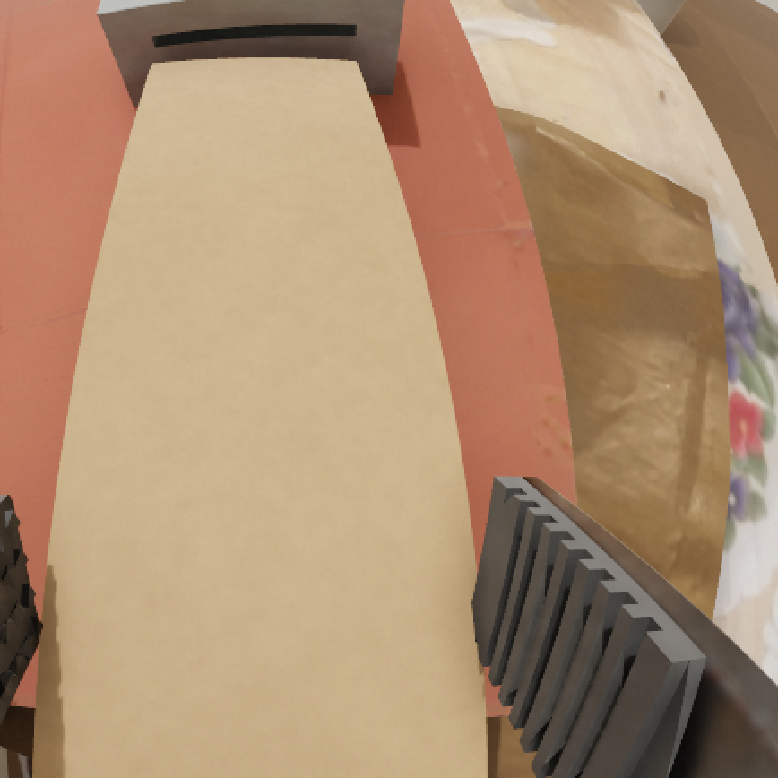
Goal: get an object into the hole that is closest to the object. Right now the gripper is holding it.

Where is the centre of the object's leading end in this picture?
[254, 61]
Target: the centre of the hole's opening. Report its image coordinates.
[253, 31]
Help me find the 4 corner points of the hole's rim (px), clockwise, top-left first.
[151, 36], [356, 24], [356, 36], [154, 47]
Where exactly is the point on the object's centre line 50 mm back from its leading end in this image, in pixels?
[256, 136]
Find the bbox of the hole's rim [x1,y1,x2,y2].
[151, 24, 356, 47]
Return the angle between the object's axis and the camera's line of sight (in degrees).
23 degrees
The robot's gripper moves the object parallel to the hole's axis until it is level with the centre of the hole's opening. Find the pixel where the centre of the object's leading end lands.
[254, 38]
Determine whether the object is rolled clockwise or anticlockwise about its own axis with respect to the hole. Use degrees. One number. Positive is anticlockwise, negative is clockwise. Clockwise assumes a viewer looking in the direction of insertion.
-4
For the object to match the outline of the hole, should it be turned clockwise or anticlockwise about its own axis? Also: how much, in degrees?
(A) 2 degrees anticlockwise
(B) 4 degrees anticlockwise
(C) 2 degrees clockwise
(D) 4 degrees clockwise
B
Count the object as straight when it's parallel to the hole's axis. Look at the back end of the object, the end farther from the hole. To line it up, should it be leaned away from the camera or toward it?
Away
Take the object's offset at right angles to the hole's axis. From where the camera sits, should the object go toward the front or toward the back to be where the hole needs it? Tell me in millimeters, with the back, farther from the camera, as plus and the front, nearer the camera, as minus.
-3 mm
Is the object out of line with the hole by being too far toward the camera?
No
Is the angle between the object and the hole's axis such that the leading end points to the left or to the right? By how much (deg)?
Left, 1 degree
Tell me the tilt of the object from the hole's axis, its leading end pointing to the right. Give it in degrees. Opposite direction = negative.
-1
